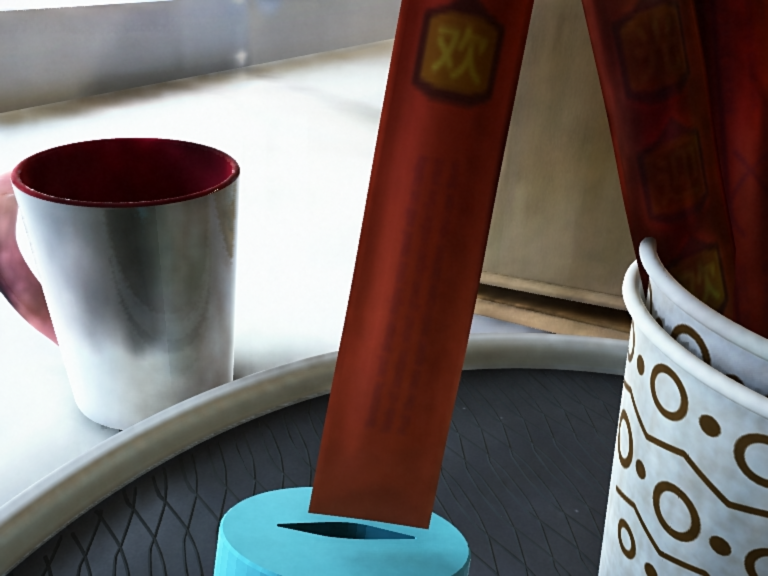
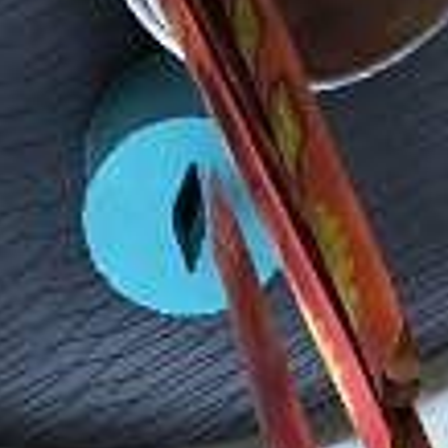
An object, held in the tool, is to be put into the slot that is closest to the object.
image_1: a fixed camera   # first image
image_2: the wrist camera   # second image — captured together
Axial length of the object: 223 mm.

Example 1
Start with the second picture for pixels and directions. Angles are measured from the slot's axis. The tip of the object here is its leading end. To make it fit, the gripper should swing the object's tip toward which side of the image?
Right

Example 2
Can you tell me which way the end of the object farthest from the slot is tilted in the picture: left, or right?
Right

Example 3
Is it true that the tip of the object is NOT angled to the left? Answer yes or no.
no

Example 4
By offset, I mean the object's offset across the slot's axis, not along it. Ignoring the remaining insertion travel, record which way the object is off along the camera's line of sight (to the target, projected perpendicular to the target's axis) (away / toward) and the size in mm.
Toward, 3.1 mm

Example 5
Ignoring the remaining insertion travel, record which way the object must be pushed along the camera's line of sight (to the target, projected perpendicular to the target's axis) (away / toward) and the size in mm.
Away, 3.1 mm

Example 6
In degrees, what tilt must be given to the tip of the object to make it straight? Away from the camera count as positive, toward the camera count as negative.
-3°

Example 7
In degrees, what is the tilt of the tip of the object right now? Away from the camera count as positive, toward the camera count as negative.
+3°

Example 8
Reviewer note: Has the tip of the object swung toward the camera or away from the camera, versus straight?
The tip has swung 3° away from the camera.

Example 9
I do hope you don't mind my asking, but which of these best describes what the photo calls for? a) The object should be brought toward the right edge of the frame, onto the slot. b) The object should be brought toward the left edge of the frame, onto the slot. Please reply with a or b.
b

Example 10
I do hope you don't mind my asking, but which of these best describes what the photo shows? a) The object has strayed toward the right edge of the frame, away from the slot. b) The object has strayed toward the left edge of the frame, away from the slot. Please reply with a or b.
a

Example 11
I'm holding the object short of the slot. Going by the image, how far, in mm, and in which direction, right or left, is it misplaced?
5.7 mm, right
